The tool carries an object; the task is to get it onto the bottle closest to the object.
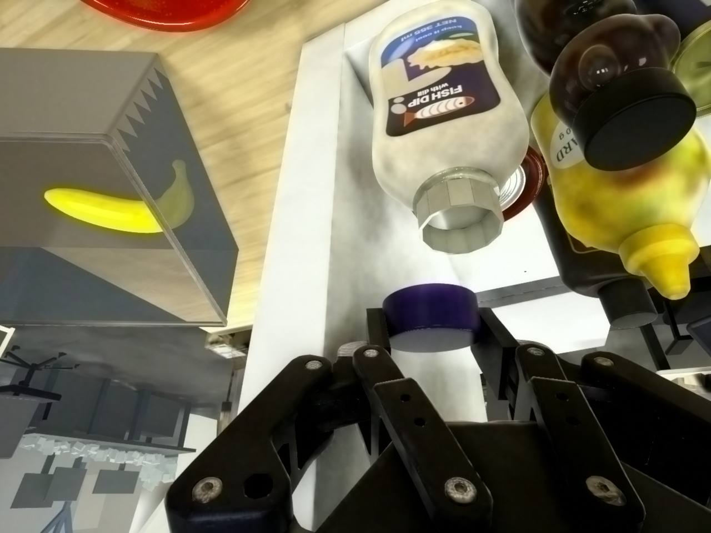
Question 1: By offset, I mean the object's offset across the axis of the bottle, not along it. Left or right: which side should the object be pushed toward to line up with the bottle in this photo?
right
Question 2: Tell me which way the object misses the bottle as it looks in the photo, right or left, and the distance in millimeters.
Left, 17.8 millimeters
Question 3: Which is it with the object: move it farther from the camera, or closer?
Move it closer to the camera, 10.9 mm.
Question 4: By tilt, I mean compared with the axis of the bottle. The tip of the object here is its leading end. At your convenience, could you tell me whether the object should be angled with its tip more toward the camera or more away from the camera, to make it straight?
Away
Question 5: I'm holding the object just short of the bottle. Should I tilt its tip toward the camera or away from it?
Away from the camera.
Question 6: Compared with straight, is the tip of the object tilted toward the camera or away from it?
The tip is tilted 7° toward the camera.
